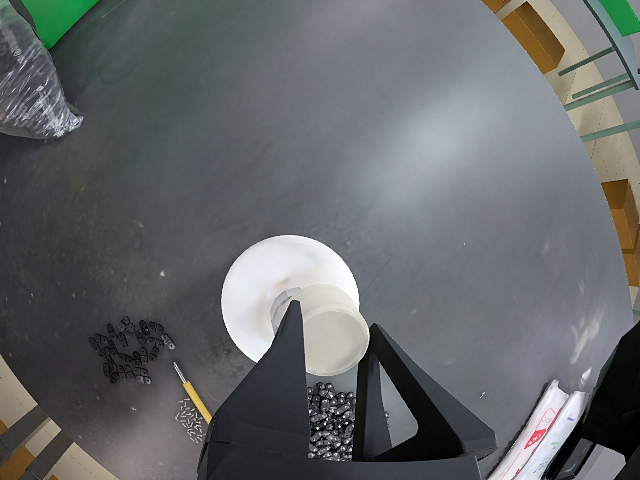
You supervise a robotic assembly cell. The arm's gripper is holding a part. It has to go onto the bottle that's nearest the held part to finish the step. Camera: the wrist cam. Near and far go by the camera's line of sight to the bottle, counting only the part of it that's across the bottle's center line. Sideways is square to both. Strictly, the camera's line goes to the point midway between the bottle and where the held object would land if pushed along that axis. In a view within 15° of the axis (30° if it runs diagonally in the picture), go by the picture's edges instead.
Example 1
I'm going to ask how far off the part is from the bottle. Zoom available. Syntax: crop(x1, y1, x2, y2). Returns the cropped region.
crop(250, 250, 390, 390)
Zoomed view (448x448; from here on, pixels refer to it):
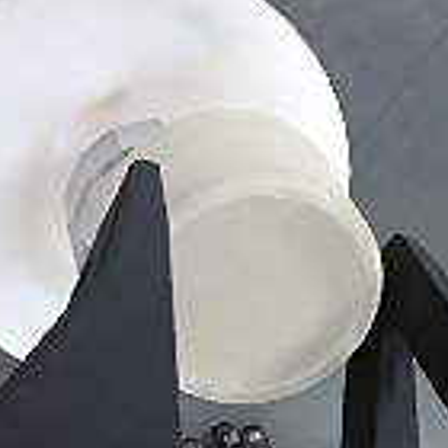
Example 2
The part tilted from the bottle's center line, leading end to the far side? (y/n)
no
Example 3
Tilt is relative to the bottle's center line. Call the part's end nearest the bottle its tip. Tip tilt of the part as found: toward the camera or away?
As found, the tip is tilted 6° toward the camera.
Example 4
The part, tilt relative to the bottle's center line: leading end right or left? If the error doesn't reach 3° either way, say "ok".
right
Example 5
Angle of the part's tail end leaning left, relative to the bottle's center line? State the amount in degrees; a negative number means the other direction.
+6
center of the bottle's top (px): [166, 234]
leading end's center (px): [225, 225]
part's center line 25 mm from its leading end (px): [255, 299]
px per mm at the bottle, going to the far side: 5.7
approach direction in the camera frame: [-0.20, 0.00, 0.98]
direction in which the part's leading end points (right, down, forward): [-0.16, -0.14, 0.98]
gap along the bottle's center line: 6.3 mm
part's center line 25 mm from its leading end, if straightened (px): [264, 275]
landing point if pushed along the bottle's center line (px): [218, 215]
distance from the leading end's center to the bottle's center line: 9.2 mm
